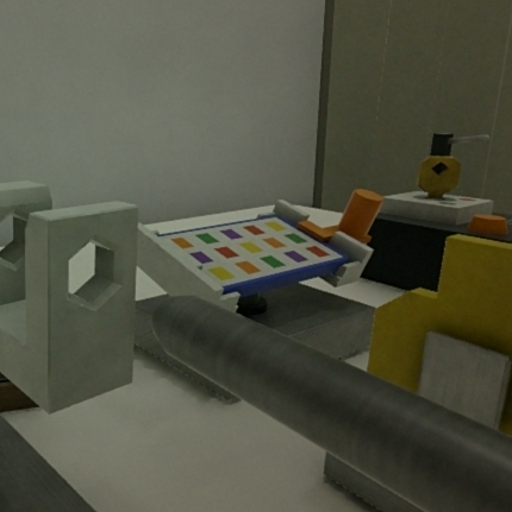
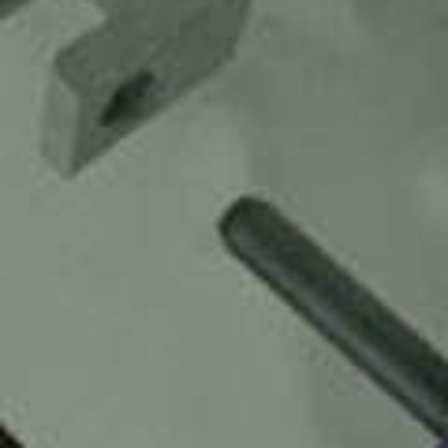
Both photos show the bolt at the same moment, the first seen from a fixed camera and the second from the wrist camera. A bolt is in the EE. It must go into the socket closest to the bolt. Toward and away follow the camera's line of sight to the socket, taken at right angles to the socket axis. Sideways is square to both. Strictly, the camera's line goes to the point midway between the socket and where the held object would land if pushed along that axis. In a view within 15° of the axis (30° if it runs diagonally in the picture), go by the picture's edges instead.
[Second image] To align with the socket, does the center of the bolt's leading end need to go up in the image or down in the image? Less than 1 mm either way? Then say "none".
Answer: Up
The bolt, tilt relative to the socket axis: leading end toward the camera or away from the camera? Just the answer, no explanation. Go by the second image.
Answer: Toward
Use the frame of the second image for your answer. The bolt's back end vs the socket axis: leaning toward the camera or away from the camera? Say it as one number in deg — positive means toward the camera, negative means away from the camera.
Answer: -3
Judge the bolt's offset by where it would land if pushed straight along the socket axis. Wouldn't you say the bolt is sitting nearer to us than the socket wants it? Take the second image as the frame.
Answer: No
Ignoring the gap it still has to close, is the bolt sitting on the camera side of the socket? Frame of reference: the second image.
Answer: No
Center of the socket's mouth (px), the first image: (95, 273)
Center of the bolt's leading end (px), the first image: (167, 317)
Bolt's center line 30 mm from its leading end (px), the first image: (446, 463)
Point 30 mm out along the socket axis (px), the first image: (267, 346)
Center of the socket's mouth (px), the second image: (131, 100)
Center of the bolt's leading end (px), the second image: (230, 210)
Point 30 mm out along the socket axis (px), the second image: (306, 258)
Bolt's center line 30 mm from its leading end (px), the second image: (413, 373)
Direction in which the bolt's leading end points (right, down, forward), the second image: [-0.73, -0.63, 0.26]
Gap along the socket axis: 18 mm
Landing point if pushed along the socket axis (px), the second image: (127, 116)
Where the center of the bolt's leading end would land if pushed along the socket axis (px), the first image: (78, 277)
